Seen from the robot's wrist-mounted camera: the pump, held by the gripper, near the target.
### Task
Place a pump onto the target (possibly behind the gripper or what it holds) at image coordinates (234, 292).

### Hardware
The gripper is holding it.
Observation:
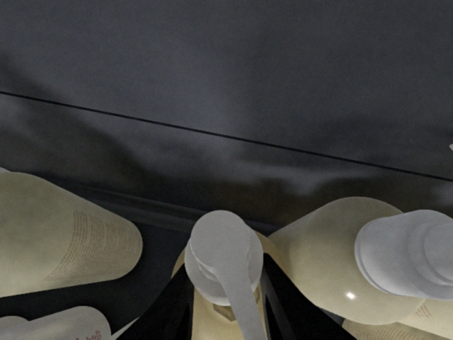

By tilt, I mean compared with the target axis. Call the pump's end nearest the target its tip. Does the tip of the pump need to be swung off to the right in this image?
No.
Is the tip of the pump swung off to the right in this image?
Yes.
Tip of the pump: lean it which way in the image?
Left
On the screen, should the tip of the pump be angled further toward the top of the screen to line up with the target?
Yes
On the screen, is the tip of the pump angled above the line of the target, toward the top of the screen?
No
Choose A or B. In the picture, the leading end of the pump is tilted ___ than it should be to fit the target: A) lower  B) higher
A
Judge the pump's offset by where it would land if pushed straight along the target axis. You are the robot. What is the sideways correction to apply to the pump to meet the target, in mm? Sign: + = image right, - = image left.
+4.5 mm
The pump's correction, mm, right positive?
4.5 mm
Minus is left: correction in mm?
4.5 mm
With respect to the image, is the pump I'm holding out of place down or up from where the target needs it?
up
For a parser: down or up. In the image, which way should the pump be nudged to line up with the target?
down
